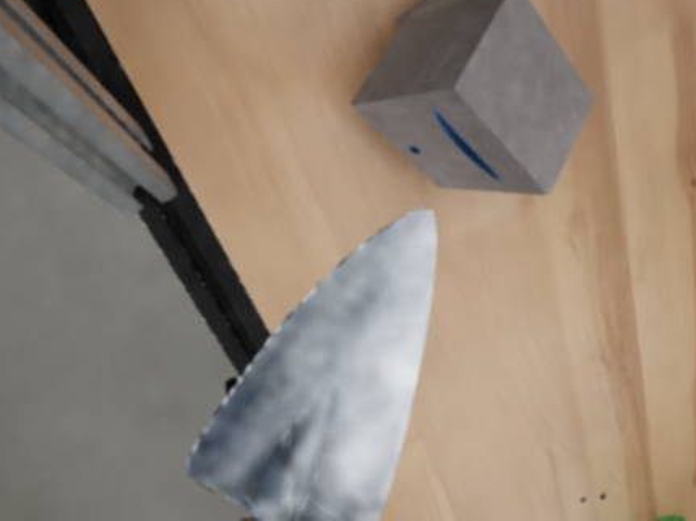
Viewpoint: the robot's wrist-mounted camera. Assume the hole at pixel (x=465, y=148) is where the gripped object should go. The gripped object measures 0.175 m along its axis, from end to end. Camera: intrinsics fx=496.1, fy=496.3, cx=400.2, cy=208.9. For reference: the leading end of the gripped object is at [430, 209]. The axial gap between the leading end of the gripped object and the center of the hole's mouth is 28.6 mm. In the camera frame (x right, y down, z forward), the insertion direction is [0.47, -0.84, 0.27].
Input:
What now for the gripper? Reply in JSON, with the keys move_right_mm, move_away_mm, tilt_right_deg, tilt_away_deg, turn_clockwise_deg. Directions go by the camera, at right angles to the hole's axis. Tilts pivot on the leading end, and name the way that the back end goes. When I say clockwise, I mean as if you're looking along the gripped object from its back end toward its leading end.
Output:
{"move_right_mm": 0.3, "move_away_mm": 19.4, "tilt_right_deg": 0, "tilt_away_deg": 2, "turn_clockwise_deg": 0}
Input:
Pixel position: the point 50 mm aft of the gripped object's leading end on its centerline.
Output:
[328, 398]
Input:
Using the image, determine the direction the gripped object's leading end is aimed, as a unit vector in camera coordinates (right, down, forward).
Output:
[0.47, -0.83, 0.31]
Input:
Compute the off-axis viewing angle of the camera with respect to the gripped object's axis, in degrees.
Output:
70°
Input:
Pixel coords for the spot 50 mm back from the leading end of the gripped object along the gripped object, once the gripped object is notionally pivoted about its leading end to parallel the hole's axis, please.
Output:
[328, 397]
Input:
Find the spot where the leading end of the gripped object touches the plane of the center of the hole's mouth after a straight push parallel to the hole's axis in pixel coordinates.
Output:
[480, 120]
